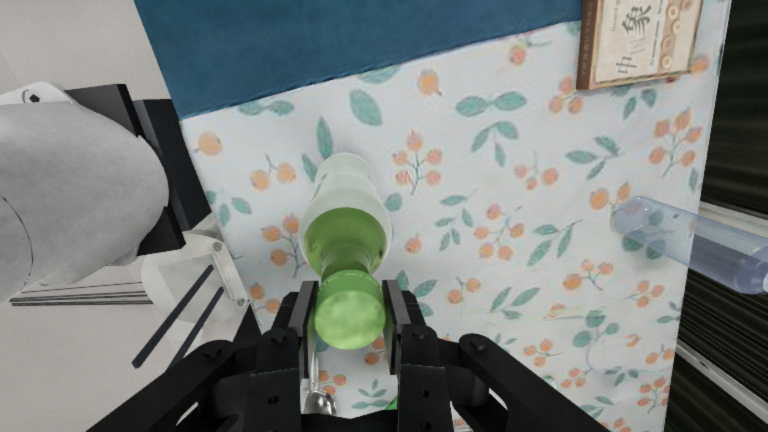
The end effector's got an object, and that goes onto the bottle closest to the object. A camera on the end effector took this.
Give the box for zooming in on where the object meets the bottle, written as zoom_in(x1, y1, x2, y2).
zoom_in(280, 230, 400, 350)
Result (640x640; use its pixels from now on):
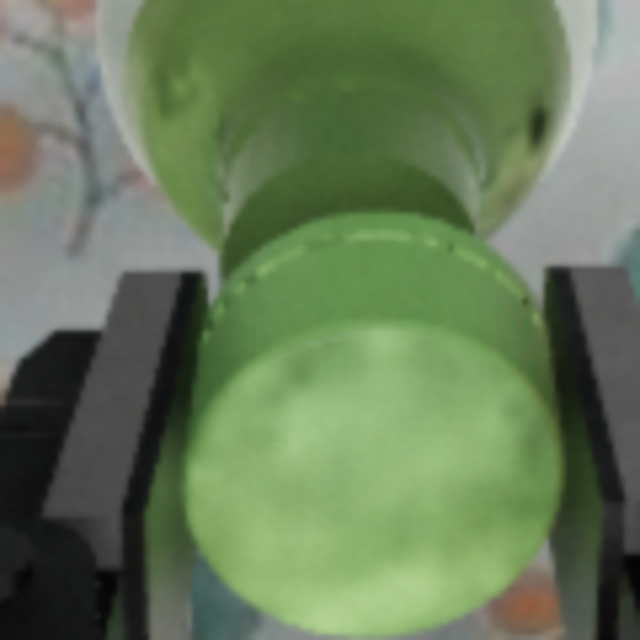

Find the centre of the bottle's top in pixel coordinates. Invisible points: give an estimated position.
x=352, y=269

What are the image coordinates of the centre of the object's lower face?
x=374, y=365

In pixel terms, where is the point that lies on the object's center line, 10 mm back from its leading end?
x=375, y=437

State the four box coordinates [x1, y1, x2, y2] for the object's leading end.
[195, 210, 549, 511]

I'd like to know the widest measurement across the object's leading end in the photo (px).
355 px

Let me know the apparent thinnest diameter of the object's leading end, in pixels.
299 px

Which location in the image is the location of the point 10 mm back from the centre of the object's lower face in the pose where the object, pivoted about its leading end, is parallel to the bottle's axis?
x=376, y=437

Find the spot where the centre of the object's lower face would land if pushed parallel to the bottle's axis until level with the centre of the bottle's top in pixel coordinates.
x=371, y=249

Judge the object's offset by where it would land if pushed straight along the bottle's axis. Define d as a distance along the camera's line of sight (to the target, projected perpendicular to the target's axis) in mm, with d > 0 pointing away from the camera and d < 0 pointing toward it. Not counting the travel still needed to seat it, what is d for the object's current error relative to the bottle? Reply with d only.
-2.1

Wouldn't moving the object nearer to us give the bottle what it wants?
No

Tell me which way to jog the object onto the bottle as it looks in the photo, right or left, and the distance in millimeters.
Left, 1.9 millimeters

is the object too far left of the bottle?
no

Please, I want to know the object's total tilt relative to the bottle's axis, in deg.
1°
